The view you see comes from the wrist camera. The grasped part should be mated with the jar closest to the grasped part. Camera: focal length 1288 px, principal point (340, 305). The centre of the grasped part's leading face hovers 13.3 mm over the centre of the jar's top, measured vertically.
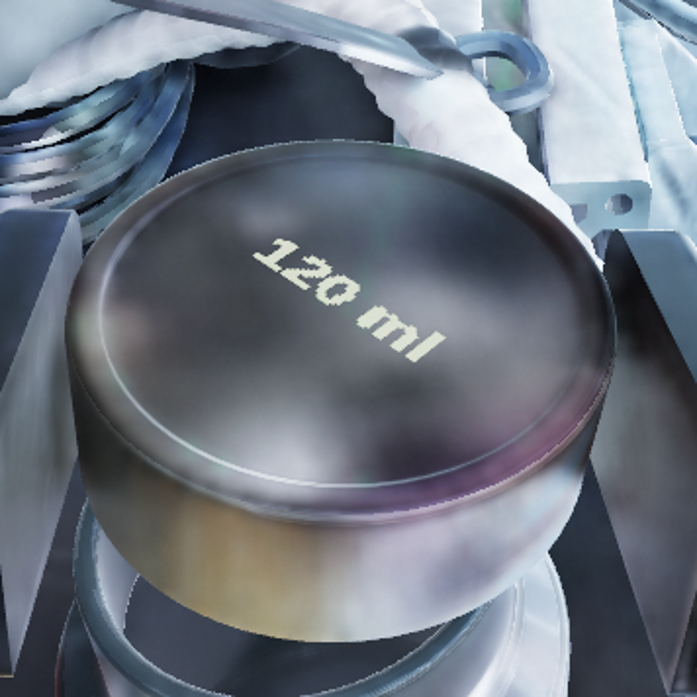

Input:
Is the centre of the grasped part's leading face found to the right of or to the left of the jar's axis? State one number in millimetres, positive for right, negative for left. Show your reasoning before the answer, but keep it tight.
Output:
Bottom at (335, 424), jar at (291, 512)
Gap along the axis ≈ 13.3 mm
Pushed straight on, it lands at (346, 512)
Its miss has a component of 53.8 px right
Scale that way ≈ 9.71 px/mm
Offset = 53.8 / 9.71 = 5.5 mm
Final answer: 5.5
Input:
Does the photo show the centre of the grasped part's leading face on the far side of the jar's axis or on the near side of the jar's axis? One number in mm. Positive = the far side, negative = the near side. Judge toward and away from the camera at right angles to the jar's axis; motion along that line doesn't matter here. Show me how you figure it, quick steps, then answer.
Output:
Bottom at (335, 424), jar at (291, 512)
Gap along the axis ≈ 13.3 mm
Pushed straight on, it lands at (346, 512)
Its miss has a component of 8.3 px to the near side
Scale that way ≈ 7.65 px/mm
Offset = 8.3 / 7.65 = 1.1 mm
Final answer: -1.1
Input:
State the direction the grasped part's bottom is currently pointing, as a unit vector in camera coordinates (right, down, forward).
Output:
[-0.06, 0.75, 0.66]
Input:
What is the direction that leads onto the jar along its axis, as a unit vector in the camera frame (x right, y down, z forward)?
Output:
[0.08, 0.74, 0.67]
